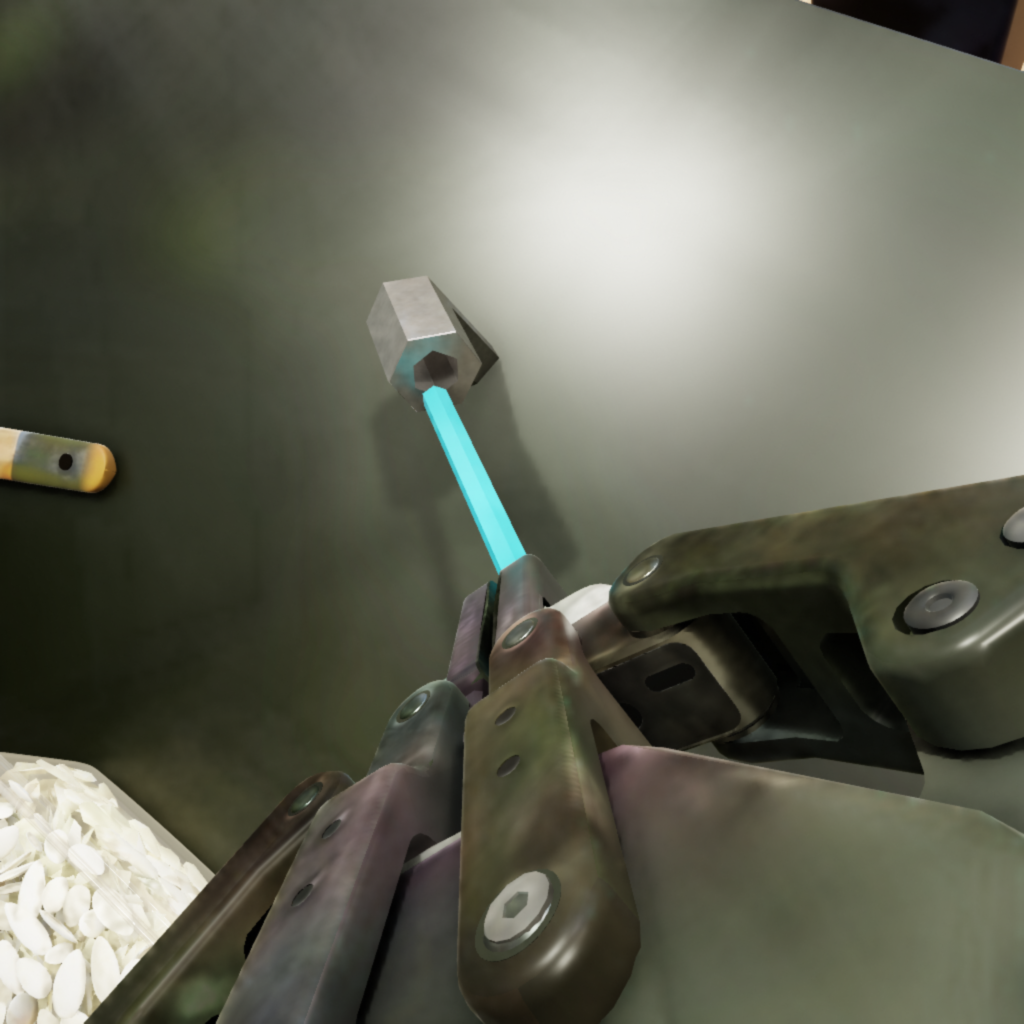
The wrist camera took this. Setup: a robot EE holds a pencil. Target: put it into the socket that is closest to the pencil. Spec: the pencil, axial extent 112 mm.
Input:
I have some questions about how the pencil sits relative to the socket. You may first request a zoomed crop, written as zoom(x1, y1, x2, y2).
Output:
zoom(370, 310, 520, 460)
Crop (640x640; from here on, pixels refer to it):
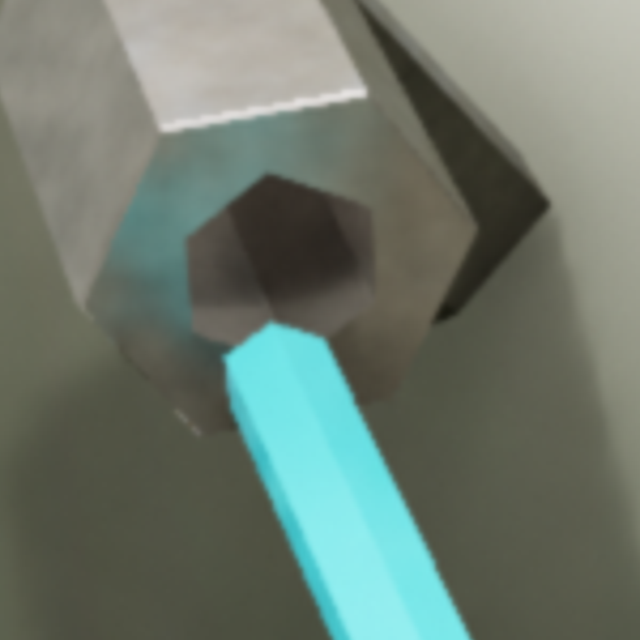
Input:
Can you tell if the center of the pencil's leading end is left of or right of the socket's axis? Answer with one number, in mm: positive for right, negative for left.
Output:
-2.8
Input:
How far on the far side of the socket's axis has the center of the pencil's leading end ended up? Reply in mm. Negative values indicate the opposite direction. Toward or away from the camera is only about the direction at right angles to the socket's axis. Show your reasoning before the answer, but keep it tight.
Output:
Leading end at x=277, y=372, socket at x=281, y=270
Gap along the axis ≈ 3.4 mm
Pushed straight in, it lands at x=265, y=344
Its miss has a component of 61.6 px away from the camera
Scale that way ≈ 13.64 px/mm
Offset = 61.6 / 13.64 = 4.5 mm
Answer: 4.5
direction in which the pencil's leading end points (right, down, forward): [-0.28, -0.61, 0.74]
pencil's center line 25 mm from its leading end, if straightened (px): x=375, y=599
